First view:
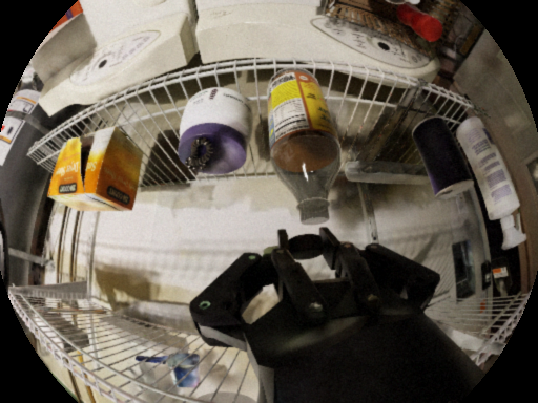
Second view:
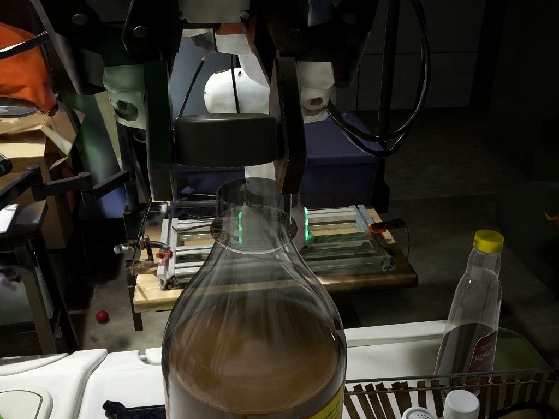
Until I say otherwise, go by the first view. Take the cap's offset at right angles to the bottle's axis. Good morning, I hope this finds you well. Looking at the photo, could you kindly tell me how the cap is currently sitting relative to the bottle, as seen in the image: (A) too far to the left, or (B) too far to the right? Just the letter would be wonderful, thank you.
A
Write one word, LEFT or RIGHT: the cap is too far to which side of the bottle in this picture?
LEFT
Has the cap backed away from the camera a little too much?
Yes
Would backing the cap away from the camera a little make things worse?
Yes
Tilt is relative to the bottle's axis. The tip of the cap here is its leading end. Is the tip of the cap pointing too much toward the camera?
No
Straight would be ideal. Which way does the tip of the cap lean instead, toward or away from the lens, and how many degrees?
Away from the lens, 11.8°
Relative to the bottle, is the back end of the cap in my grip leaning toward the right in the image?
Yes
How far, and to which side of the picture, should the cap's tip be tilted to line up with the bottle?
3.6° to the right
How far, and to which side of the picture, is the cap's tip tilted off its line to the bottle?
3.6° to the left
